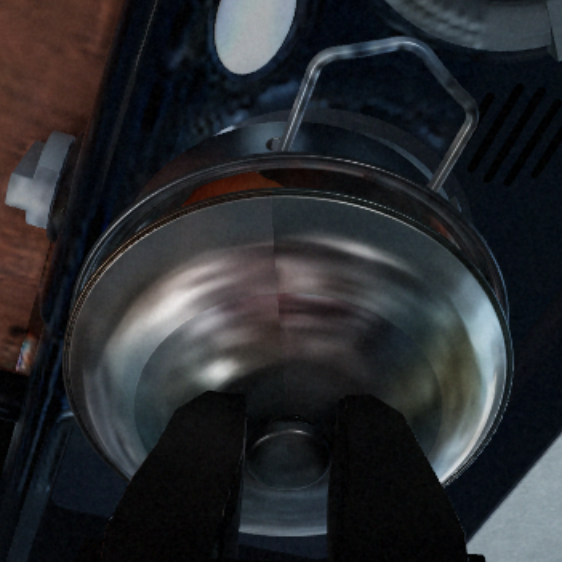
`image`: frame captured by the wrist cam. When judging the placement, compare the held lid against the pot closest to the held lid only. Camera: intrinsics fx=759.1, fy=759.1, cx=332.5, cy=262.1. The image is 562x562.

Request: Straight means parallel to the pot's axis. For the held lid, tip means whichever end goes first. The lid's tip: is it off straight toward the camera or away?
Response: Away, by 3°.

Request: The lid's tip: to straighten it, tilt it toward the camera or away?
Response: Toward, by 3°.

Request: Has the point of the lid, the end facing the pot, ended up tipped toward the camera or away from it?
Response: Away from it

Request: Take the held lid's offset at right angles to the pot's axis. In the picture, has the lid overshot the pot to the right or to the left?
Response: It has overshot to the left.

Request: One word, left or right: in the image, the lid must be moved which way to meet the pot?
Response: right

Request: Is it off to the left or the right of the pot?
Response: left

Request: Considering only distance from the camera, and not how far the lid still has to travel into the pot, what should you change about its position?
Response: Move it farther from the camera

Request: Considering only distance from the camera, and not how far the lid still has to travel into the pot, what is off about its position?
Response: It is too close to the camera

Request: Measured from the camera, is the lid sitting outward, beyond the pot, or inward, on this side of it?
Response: Inward
